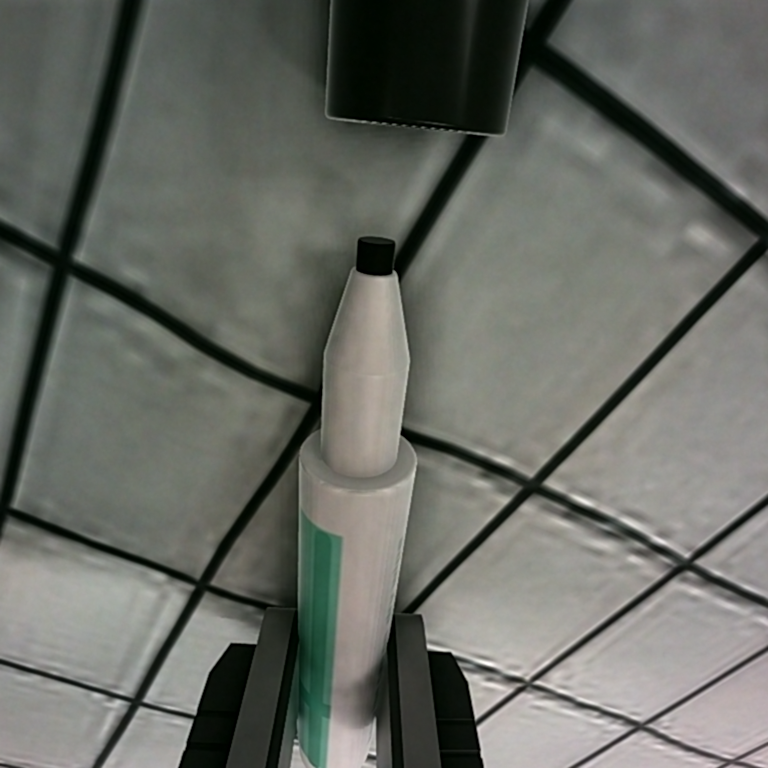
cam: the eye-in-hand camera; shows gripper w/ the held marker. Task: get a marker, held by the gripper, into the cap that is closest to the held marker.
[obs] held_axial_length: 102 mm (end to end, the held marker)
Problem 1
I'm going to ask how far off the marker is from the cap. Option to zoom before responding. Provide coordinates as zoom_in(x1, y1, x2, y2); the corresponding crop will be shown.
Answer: zoom_in(170, 40, 600, 470)
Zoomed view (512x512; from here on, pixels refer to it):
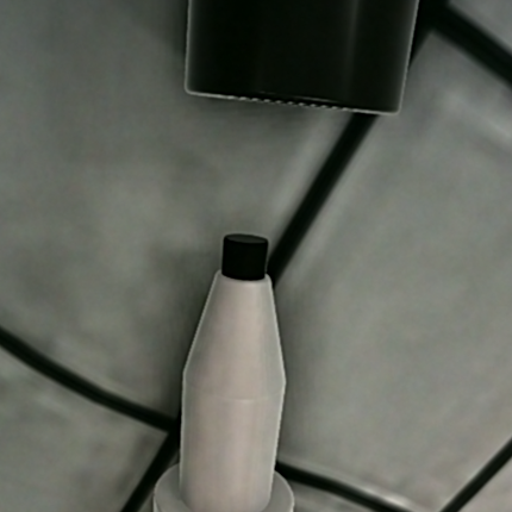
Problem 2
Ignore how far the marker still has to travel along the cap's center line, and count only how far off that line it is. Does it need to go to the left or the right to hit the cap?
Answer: right
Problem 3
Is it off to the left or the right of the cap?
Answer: left
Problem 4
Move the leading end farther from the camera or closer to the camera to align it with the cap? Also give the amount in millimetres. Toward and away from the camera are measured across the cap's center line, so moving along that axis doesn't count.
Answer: Can't tell exactly from this view: probably between 4.0 mm closer and 9.0 mm farther. I'd look again from closer, or from another side.
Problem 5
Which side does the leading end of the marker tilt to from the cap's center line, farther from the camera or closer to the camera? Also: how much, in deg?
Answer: 1° farther
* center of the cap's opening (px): [291, 104]
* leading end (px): [246, 238]
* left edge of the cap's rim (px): [223, 97]
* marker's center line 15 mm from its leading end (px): [233, 392]
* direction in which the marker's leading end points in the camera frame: [0.09, -0.88, -0.47]
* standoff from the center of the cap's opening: 10.4 mm
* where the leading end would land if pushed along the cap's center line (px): [257, 100]
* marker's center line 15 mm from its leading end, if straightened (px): [233, 391]
